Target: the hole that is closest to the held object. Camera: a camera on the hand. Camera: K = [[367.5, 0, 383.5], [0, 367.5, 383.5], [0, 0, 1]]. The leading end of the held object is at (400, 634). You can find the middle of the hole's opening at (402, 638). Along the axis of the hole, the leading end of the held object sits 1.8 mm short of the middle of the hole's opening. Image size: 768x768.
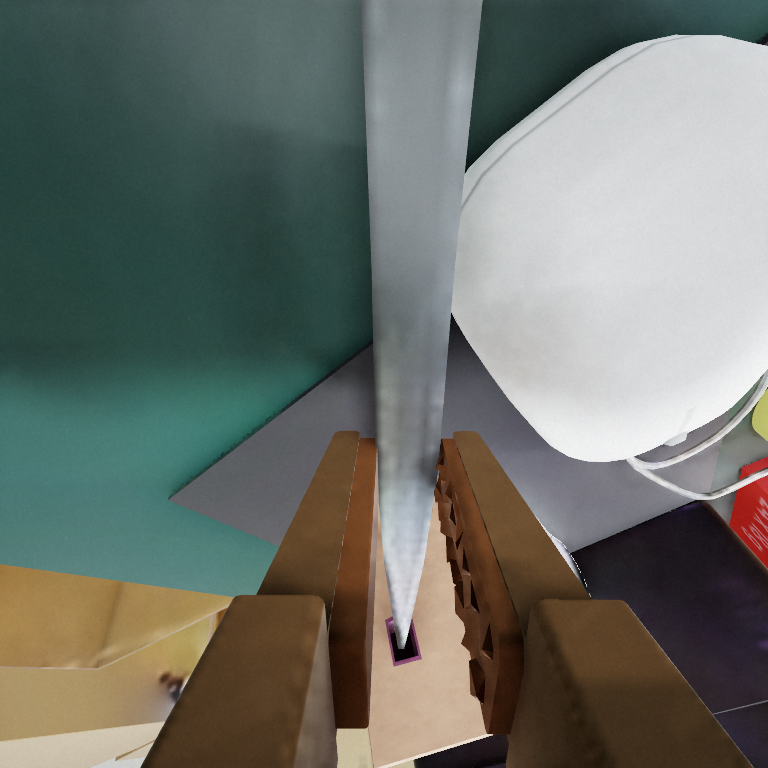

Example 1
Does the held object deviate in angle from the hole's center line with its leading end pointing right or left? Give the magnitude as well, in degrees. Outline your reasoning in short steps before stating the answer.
Leading end at (400, 634)
50 mm back along its center line: (404, 519)
If it were straight, that would be at (399, 567)
The difference has a component of 6.5 px right
At about 5.35 px/mm, that's 6.5 / 5.35 = 1.2 mm
Its back end leans asin(1.2 / 50) = 1° that way, so its leading end points left
Answer: left, 1°
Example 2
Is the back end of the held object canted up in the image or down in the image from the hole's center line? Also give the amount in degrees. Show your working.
Leading end at (400, 634)
50 mm back along its center line: (404, 519)
If it were straight, that would be at (399, 567)
The difference has a component of 50.0 px up in the image
At about 5.39 px/mm, that's 50.0 / 5.39 = 9.3 mm
Its back end leans asin(9.3 / 50) = 11° that way, so its leading end points down in the image
Answer: up, 11°
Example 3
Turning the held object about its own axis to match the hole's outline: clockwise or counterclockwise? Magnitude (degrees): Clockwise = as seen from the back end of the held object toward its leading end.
counterclockwise, 13°
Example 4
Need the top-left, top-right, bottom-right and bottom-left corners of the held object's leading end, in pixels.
(397, 620), (403, 620), (404, 648), (397, 648)
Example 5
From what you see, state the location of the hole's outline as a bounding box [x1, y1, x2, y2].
[387, 615, 418, 661]
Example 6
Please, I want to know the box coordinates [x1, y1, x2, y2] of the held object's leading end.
[397, 620, 404, 648]
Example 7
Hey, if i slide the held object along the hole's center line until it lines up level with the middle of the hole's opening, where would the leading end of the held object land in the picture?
(400, 635)
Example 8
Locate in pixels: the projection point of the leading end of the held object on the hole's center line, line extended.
(402, 636)
